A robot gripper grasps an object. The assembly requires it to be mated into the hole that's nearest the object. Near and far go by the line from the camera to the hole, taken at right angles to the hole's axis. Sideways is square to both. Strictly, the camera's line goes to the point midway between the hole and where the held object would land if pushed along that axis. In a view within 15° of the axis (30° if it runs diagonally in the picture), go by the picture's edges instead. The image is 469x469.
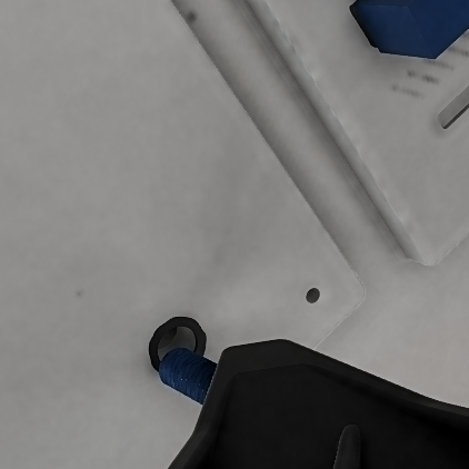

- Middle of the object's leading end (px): (175, 365)
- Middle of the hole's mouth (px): (177, 347)
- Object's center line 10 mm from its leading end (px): (206, 381)
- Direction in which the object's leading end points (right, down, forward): [-0.57, -0.19, 0.80]
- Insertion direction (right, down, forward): [-0.38, -0.26, 0.89]
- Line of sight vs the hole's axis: 33°
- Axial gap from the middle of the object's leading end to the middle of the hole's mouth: 3.5 mm
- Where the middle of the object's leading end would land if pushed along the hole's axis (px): (167, 359)
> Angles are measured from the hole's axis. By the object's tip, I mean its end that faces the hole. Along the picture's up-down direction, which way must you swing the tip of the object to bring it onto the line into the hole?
Upward
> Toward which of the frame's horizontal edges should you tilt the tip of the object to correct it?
Toward the top edge
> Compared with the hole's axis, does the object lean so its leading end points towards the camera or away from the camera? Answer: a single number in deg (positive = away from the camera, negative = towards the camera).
-7
